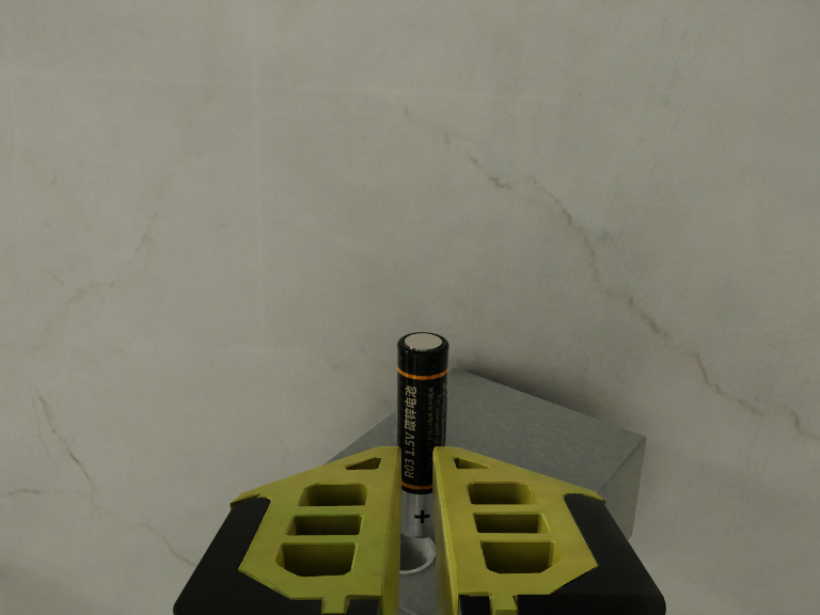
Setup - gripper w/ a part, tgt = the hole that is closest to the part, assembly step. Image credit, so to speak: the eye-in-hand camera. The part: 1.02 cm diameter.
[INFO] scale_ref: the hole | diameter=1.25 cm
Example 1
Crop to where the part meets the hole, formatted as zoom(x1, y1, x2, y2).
zoom(260, 365, 510, 615)
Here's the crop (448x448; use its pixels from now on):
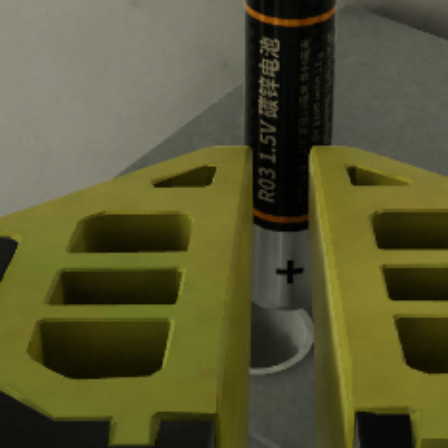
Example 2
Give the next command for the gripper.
Tilt the part's tail end 3° closer to the camera, pivoting on its leading end. Shift the part 3.4 mm left. Then guide it straight in.
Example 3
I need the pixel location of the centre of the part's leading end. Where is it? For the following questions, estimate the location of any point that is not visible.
(283, 294)
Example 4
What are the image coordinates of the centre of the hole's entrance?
(255, 331)
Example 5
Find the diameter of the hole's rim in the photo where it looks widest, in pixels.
103 px
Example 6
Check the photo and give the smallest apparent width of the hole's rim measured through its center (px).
71 px
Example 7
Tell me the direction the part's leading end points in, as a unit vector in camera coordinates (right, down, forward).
[-0.02, 0.92, 0.40]
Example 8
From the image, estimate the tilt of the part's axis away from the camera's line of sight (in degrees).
53°
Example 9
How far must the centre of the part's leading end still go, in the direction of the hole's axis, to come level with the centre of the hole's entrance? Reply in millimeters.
5.8 mm
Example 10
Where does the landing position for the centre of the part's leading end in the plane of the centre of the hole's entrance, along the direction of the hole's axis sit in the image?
(282, 331)
